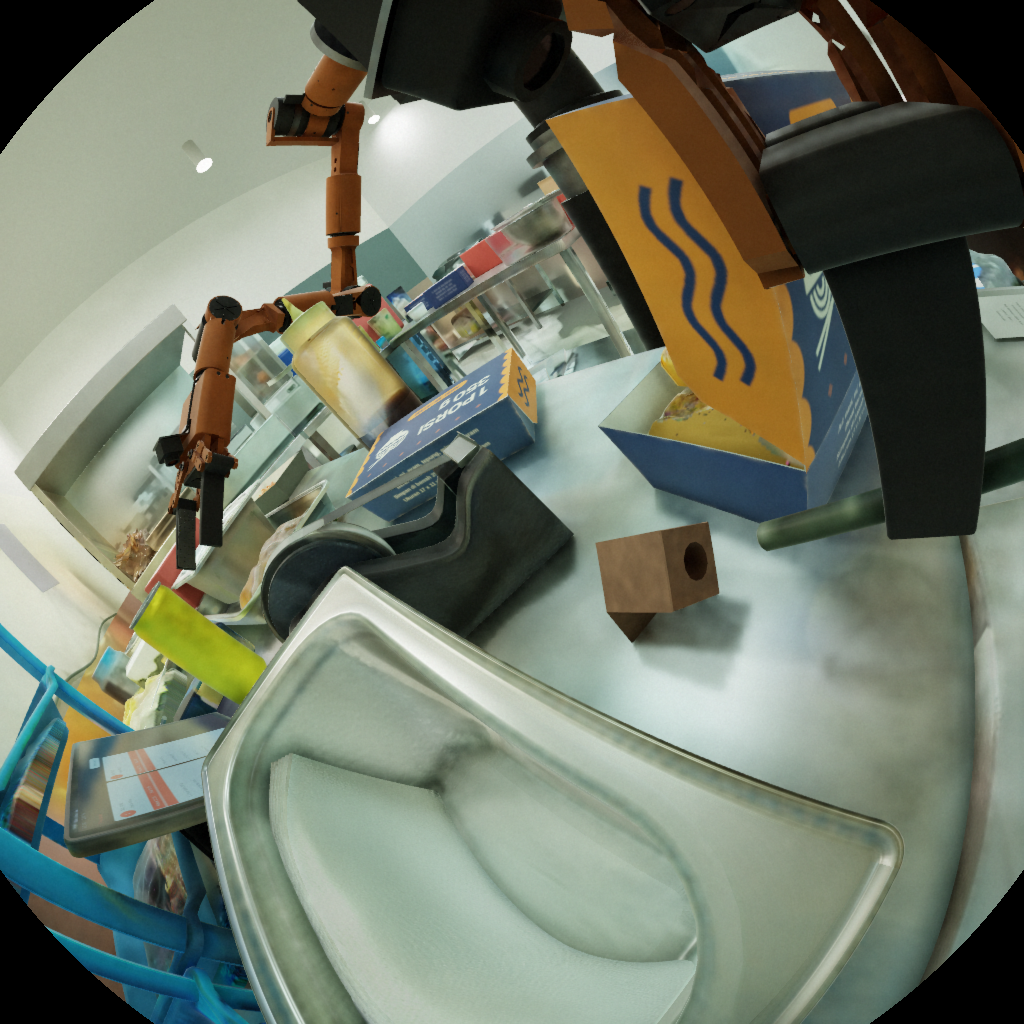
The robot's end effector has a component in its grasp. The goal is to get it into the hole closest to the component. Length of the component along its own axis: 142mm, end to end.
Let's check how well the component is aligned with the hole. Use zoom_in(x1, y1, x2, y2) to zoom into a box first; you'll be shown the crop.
zoom_in(600, 390, 890, 680)
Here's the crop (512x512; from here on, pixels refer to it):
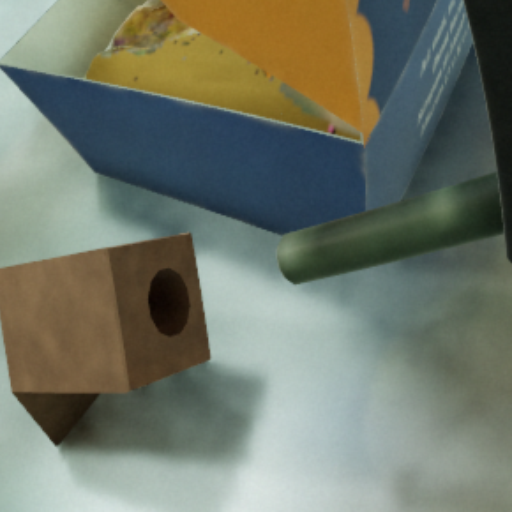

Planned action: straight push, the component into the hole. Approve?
Not yet. Swing the component's tail end 3° down in the image and 2° away from the camera, pivoting on its leading end. Move the component 4.2 mm down in the image and 5.7 mm away from the camera. Then slide it straight in.
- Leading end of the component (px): [287, 260]
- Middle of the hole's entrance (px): [169, 302]
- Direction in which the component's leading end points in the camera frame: [-0.43, 0.23, 0.87]
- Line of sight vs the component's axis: 60°

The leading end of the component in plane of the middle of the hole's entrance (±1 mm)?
No
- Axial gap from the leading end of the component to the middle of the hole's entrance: 29.6 mm
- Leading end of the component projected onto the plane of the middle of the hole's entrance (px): [148, 282]
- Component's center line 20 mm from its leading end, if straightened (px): [399, 240]
